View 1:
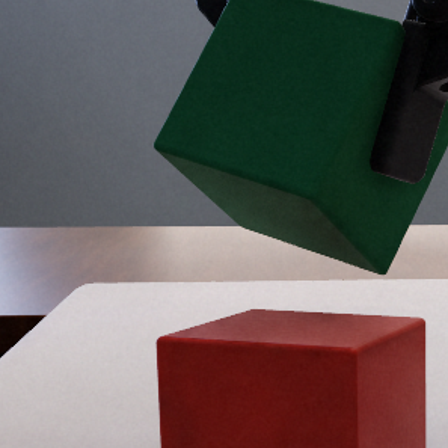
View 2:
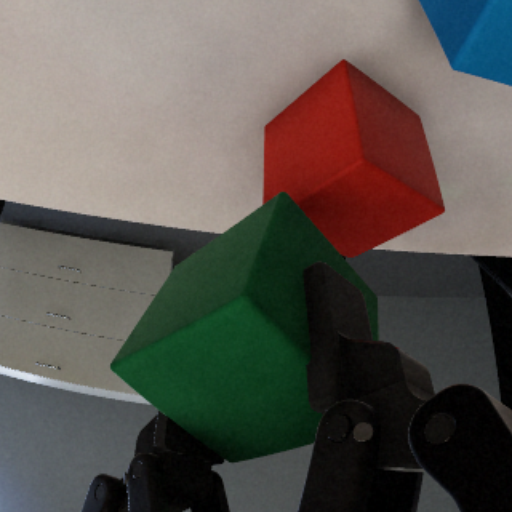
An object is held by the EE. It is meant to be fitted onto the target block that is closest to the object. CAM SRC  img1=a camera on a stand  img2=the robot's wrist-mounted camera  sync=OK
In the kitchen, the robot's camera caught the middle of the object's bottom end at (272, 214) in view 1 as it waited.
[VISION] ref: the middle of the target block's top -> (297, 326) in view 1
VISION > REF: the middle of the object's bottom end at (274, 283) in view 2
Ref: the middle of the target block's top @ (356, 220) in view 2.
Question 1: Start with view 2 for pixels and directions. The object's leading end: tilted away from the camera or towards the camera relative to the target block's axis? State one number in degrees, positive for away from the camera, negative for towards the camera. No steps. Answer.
+32

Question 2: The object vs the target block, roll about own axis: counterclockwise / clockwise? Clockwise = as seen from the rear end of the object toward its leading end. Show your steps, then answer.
Across its leading end, its midline runs from (224, 230) to (318, 328)
Matched to the target block, that would run from (218, 235) to (325, 324)
So it's rolled about 7° clockwise
Answer: clockwise

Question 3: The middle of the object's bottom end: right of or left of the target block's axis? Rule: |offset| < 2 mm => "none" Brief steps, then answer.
Leading end at (274, 283), target block at (356, 220)
Gap along the axis ≈ 24.7 mm
Pushed straight on, it lands at (274, 218)
Its miss has a component of 81.4 px left
Scale that way ≈ 2.78 px/mm
Offset = 81.4 / 2.78 = 29.3 mm
Answer: left

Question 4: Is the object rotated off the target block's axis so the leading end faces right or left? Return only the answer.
right

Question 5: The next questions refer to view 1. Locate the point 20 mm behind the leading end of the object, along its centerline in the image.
(305, 148)

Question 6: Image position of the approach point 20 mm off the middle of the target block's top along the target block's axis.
(296, 243)

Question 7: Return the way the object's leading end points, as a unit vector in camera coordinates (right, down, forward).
[-0.41, 0.90, -0.18]

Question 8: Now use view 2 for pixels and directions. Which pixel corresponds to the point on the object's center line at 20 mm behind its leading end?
(261, 323)

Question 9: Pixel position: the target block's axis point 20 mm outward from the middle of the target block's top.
(361, 270)

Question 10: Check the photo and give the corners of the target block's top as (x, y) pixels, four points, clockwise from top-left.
(260, 225), (362, 160), (447, 212), (351, 260)

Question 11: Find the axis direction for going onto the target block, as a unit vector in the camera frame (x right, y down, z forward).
[0.05, -0.79, 0.62]

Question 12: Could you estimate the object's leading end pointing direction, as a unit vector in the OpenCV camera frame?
[0.24, -0.35, 0.90]

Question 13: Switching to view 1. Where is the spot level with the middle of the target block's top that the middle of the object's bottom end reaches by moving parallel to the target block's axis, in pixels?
(274, 309)
